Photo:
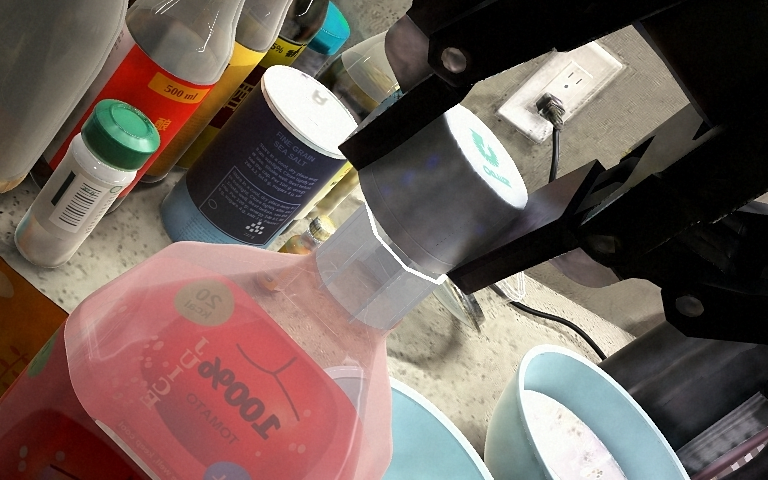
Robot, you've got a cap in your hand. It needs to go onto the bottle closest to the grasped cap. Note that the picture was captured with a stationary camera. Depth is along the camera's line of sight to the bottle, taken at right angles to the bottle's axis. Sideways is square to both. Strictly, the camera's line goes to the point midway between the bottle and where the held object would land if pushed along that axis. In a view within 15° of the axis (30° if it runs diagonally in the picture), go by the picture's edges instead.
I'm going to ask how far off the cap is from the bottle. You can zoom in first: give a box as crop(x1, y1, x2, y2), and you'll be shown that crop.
crop(290, 100, 530, 340)
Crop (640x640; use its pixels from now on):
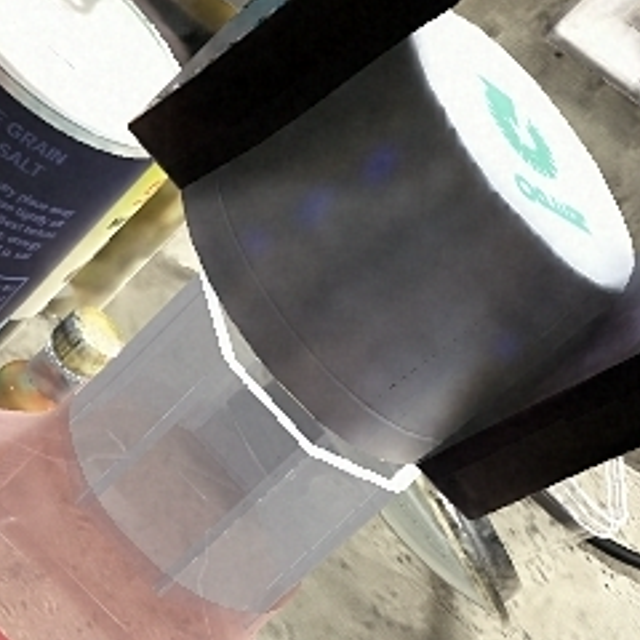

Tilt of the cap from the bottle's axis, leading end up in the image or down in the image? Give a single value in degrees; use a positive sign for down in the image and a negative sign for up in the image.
-6

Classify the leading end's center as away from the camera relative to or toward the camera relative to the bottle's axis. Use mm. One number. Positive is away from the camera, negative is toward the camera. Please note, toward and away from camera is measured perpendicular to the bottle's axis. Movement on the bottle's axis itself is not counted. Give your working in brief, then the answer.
Leading end at (313,303), bottle at (320,367)
Gap along the axis ≈ 4.7 mm
Pushed straight on, it lands at (277,337)
Its miss has a component of 10.9 px toward the camera
Scale that way ≈ 4.97 px/mm
Offset = 10.9 / 4.97 = 2.2 mm
Final answer: -2.2

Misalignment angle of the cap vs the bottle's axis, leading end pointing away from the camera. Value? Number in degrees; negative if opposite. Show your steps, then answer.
Leading end at (313,303)
20 mm back along its center line: (494,167)
If it were straight, that would be at (474,148)
The difference has a component of 2.4 px away from the camera
At about 4.01 px/mm, that's 2.4 / 4.01 = 0.6 mm
Its tail end leans asin(0.6 / 20) = 2° that way, so its leading end points toward the camera
Final answer: -2

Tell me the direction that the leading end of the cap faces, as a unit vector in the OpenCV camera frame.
[-0.73, 0.54, 0.42]
